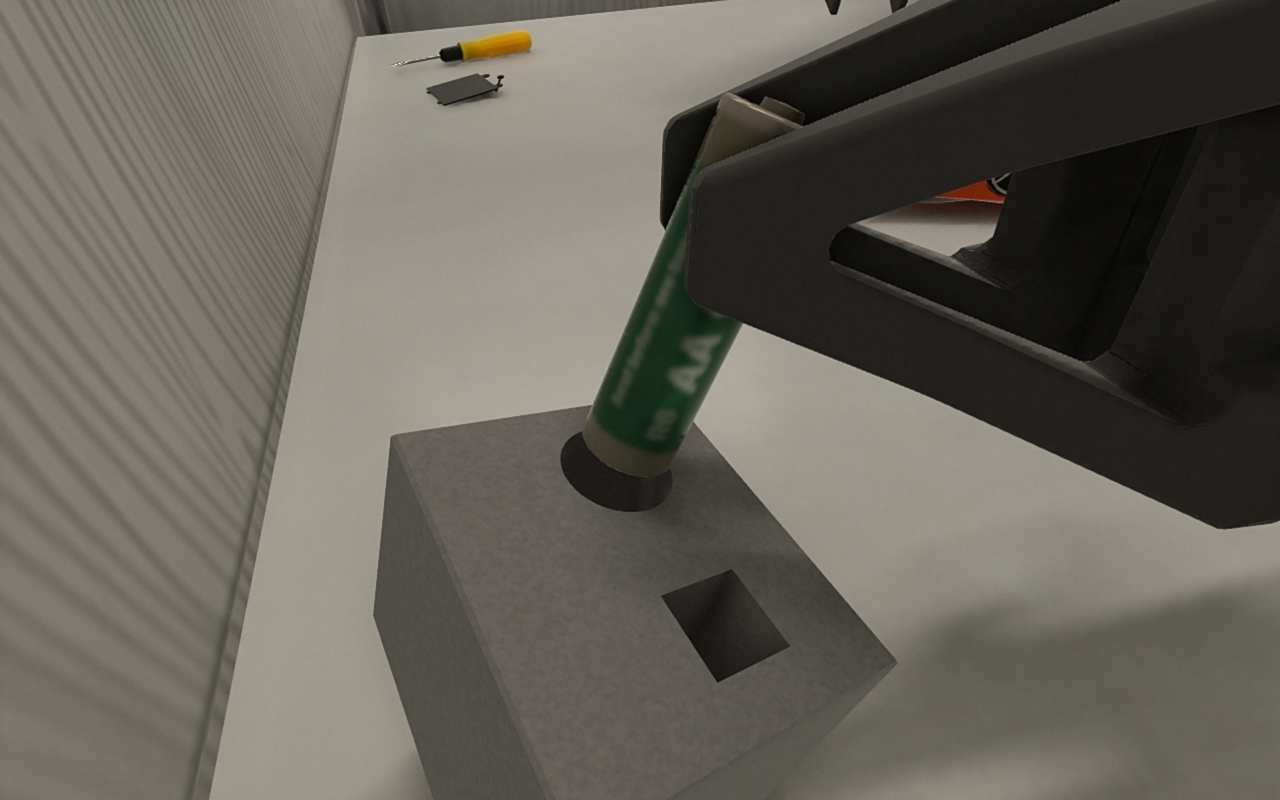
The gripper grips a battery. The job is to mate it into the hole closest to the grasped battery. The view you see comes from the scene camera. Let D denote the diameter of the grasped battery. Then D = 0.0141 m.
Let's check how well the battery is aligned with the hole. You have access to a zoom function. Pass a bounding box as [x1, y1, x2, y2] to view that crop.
[450, 250, 800, 600]
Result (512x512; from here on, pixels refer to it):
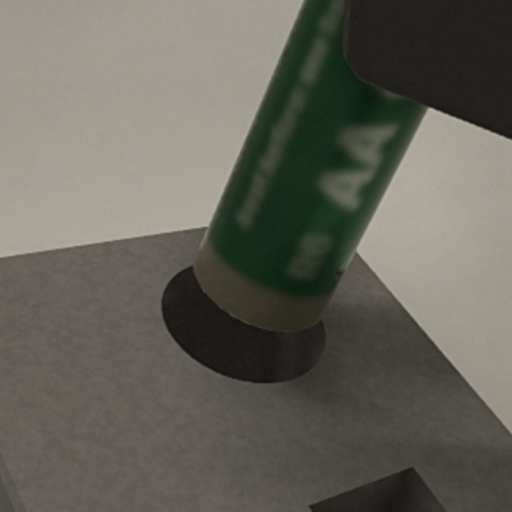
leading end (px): (256, 292)
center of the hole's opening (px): (244, 318)
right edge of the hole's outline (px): (324, 349)
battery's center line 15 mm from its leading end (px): (314, 167)
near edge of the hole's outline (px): (222, 375)
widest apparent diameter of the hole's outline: 171 px
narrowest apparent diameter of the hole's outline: 114 px
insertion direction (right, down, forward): [-0.29, 0.76, 0.58]
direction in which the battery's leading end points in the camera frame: [-0.37, 0.81, 0.44]
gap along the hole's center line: 3.7 mm
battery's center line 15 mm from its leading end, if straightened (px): (301, 175)
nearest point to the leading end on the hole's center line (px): (254, 292)
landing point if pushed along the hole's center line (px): (246, 317)
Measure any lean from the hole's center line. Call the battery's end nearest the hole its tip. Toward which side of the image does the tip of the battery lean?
Left
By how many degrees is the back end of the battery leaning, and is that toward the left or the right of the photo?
3°, toward the right.
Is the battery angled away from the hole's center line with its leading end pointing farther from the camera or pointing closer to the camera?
closer
